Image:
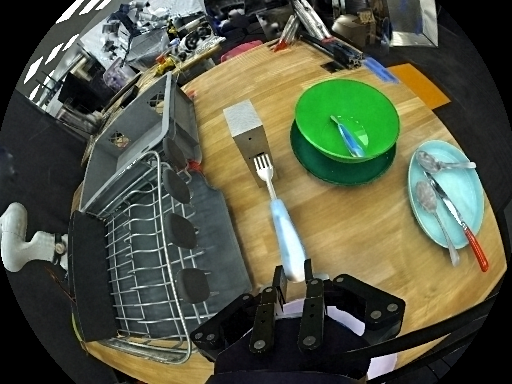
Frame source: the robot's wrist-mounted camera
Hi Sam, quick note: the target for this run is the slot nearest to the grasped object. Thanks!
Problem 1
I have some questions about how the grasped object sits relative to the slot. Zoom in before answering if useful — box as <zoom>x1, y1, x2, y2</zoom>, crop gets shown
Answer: <zoom>200, 120, 300, 220</zoom>
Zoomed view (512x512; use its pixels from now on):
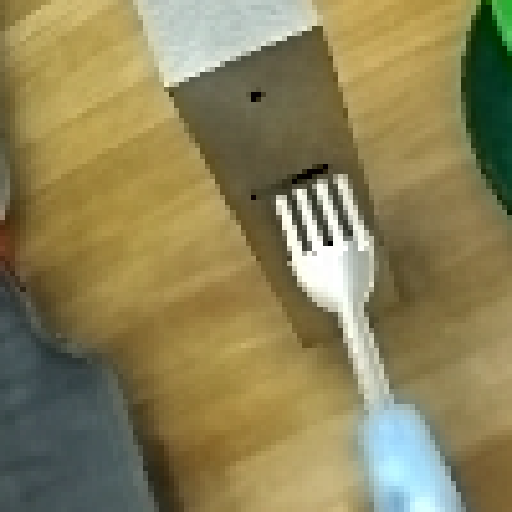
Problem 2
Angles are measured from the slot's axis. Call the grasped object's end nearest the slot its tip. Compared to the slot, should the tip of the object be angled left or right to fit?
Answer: Left.
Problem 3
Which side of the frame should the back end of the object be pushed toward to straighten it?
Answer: Right
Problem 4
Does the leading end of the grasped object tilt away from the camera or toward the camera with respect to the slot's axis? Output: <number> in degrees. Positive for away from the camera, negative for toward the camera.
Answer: -5
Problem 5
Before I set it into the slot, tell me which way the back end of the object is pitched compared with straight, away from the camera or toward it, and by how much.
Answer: Away from the camera by 5°
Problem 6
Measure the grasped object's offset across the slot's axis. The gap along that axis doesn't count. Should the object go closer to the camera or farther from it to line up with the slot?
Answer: Farther
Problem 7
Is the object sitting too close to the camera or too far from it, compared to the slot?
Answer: Too close
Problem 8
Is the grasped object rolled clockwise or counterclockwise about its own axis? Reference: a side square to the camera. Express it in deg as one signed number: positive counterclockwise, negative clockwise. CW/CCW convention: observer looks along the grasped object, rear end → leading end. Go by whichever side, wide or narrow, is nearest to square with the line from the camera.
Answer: 1
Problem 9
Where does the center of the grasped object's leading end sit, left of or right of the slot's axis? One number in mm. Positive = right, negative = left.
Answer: 3.8
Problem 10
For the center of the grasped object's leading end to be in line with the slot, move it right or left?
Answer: Left
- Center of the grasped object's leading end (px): (309, 185)
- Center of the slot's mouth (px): (290, 181)
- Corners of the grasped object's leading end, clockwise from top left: (272, 196), (345, 171), (346, 174), (273, 199)
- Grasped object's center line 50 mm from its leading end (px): (375, 386)
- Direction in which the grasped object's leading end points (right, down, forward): [-0.26, -0.90, 0.34]
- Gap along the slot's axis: 8.5 mm
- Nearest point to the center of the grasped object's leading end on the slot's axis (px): (301, 208)
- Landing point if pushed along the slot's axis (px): (297, 158)
